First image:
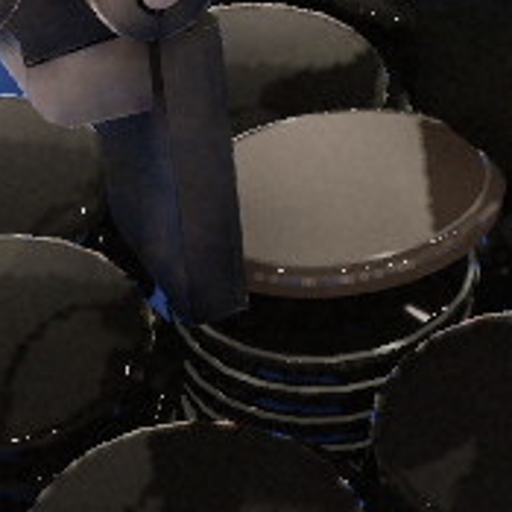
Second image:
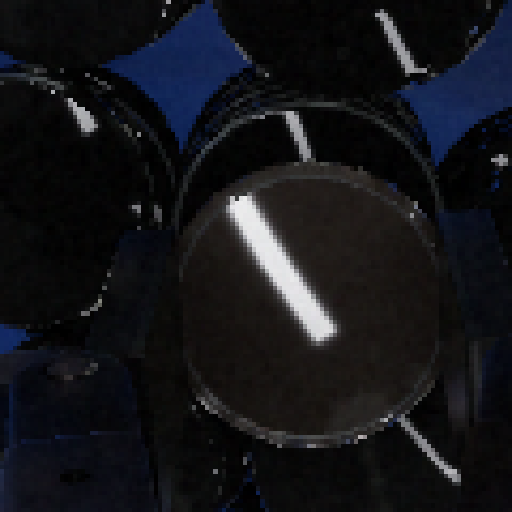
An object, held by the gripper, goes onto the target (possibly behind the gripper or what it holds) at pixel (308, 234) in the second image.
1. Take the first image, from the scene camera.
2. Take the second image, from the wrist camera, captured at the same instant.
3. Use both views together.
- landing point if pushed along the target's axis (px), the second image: (308, 274)
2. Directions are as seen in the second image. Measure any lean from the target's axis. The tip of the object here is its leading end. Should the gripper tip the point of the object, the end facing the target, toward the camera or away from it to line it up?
Toward the camera
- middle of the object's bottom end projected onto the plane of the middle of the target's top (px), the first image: (340, 276)
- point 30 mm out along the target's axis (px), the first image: (311, 31)
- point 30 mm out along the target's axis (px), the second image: (311, 329)
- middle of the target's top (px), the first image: (320, 247)
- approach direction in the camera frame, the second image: [0.05, -0.37, 0.93]
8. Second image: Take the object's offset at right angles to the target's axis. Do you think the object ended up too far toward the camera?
No
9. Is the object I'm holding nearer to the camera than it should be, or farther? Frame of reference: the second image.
It's farther than it should be.
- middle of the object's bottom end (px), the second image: (309, 303)
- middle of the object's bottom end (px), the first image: (338, 209)
